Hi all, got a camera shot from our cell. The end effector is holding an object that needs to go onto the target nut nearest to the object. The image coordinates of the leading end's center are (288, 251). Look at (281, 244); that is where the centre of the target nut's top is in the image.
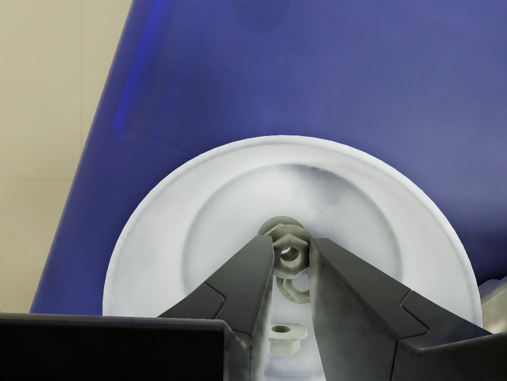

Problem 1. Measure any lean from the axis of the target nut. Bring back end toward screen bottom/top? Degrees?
Toward screen top, 6°
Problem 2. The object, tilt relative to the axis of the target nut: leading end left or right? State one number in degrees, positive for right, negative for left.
-6
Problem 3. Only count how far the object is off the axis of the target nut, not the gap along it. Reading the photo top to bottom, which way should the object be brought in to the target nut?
Toward the top
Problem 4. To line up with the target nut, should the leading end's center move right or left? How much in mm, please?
2.0 mm left
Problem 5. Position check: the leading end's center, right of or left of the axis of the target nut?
right
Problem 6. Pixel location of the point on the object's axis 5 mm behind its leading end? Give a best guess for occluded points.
(290, 257)
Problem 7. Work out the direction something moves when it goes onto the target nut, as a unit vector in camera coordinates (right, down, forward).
[0.10, -0.04, 0.99]
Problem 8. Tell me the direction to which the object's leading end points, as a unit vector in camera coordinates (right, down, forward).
[0.00, -0.15, 0.99]
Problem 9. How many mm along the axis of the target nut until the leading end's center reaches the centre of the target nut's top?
Can't tell exactly from nearly end-on: probably 0 to 8 mm. A side view would settle it.
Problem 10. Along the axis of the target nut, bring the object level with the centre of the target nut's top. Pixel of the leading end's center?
(289, 248)
